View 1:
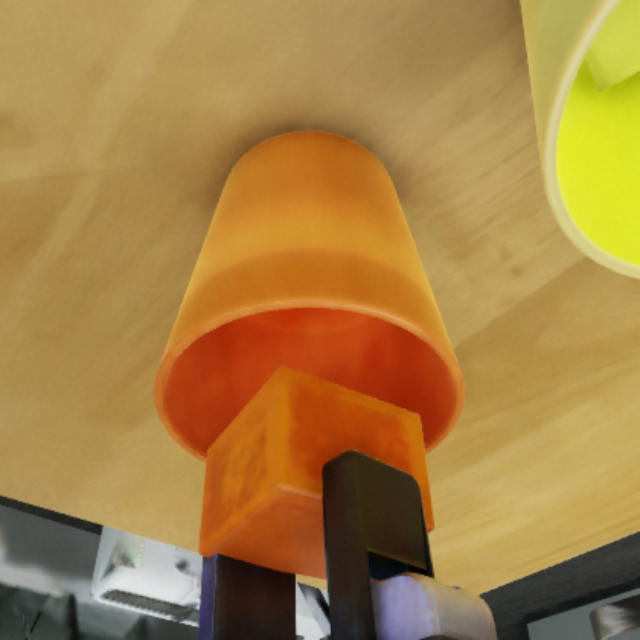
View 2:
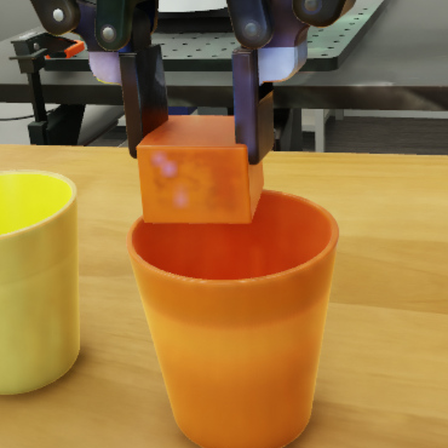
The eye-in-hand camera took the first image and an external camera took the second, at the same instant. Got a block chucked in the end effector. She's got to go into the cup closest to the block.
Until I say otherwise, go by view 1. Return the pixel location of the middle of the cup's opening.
[309, 410]

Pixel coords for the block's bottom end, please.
[310, 432]

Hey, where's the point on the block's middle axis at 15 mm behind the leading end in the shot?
[312, 489]

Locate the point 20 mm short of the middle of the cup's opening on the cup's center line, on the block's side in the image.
[310, 479]

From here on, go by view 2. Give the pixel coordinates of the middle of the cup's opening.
[230, 229]

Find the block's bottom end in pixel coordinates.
[206, 203]

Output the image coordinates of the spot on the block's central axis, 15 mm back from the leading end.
[203, 164]

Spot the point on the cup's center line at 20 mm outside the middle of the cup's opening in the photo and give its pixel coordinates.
[226, 179]

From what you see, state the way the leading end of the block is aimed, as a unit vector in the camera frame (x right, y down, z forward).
[0.10, 0.93, 0.36]

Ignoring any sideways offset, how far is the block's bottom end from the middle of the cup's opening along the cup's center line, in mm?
12.4 mm

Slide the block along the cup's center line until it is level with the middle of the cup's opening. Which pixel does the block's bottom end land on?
[209, 234]

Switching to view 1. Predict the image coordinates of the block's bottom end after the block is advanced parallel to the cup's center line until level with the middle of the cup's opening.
[309, 389]

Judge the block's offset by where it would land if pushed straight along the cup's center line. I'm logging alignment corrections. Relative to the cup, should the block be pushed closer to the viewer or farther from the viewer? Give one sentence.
It should be pushed farther from the viewer.

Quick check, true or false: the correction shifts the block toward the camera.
False

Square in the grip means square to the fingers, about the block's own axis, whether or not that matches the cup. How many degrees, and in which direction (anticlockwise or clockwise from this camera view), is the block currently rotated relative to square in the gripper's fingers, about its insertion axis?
10°, anticlockwise

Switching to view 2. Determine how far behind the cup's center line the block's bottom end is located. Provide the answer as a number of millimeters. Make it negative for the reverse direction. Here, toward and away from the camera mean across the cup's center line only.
-2.9

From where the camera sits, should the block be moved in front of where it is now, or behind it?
behind
